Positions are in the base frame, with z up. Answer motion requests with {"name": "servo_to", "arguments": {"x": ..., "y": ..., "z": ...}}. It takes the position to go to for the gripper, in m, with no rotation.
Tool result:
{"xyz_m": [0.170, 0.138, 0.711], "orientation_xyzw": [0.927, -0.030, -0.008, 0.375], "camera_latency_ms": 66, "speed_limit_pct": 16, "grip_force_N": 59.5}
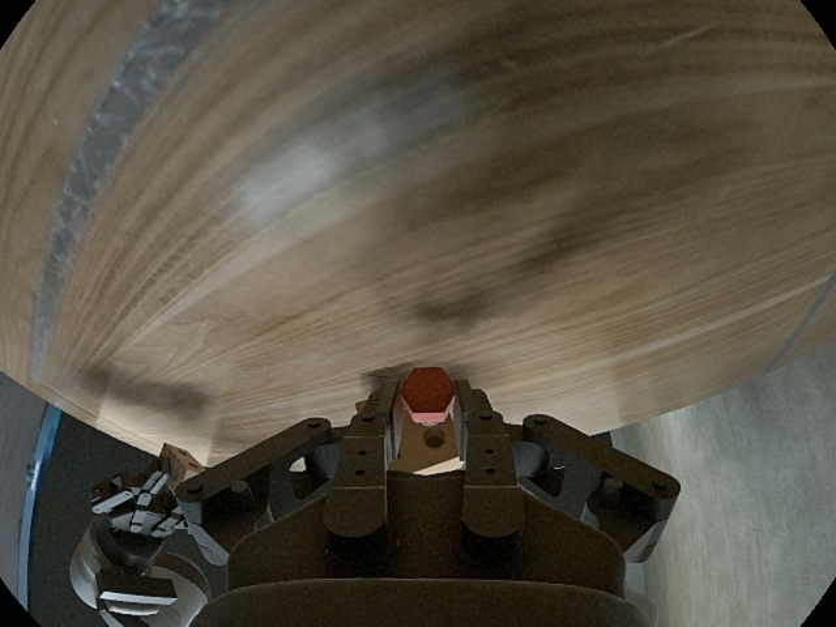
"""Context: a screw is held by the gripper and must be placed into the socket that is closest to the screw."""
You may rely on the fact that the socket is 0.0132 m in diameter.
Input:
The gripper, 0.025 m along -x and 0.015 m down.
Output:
{"name": "servo_to", "arguments": {"x": 0.145, "y": 0.138, "z": 0.696}}
